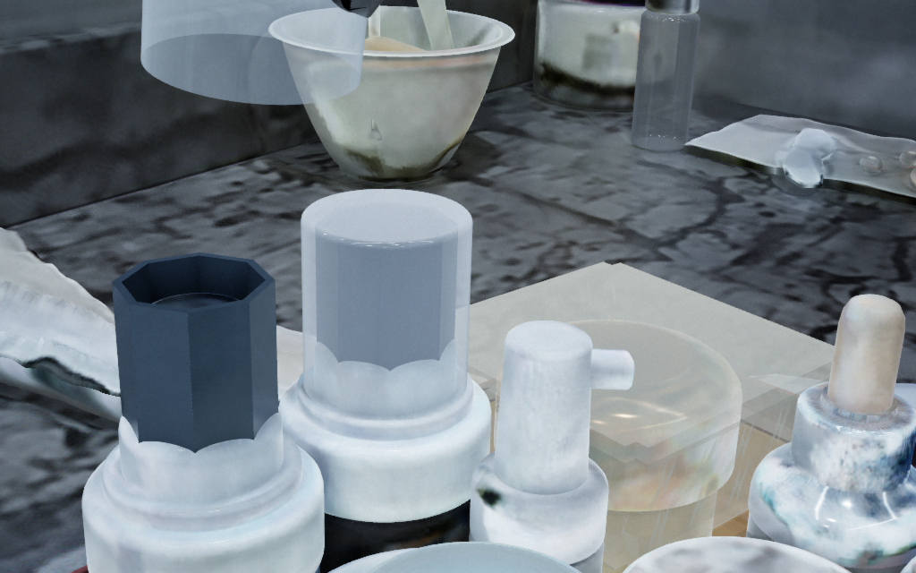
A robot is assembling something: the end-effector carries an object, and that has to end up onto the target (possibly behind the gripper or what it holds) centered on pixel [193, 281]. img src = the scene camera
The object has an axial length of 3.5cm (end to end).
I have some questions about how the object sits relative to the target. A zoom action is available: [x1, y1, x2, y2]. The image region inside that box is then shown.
[0, 0, 560, 560]
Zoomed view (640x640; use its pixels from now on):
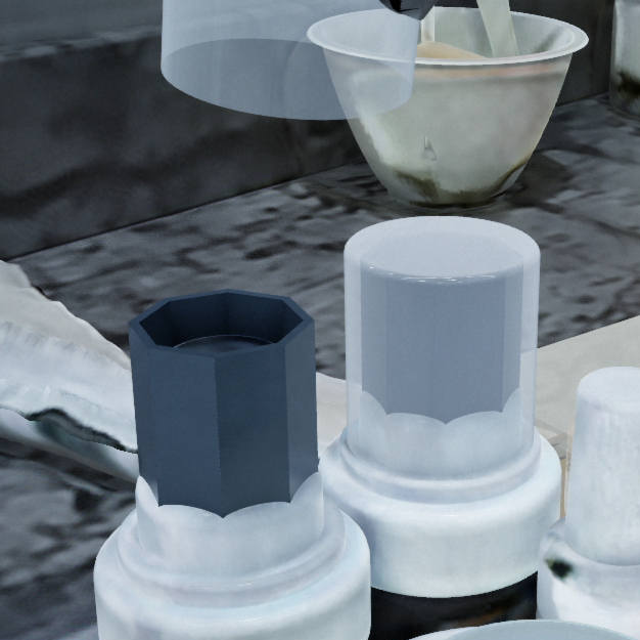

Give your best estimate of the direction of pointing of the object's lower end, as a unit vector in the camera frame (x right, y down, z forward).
[-0.14, 0.88, 0.45]

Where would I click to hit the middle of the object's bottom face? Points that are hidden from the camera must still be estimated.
(288,76)

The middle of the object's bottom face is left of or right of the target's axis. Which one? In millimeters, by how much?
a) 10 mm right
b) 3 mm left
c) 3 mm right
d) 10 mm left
a

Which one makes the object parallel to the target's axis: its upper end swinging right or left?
left

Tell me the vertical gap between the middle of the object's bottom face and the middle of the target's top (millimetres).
37

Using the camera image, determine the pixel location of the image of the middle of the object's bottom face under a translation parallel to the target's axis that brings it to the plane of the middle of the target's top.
(296,348)

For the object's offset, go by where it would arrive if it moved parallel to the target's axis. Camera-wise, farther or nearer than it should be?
Nearer

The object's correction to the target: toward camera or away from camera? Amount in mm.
Away from camera, 11 mm.

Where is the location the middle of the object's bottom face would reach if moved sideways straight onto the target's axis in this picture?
(208,58)

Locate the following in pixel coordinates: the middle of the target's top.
(221,321)

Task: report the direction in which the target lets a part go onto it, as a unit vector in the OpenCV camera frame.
[-0.03, 0.92, 0.38]

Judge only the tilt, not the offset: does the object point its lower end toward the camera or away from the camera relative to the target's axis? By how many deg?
5° away

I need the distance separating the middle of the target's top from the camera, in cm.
21.2 cm

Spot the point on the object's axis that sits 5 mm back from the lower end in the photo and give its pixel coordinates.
(291,38)

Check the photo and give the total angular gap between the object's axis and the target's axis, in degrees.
8
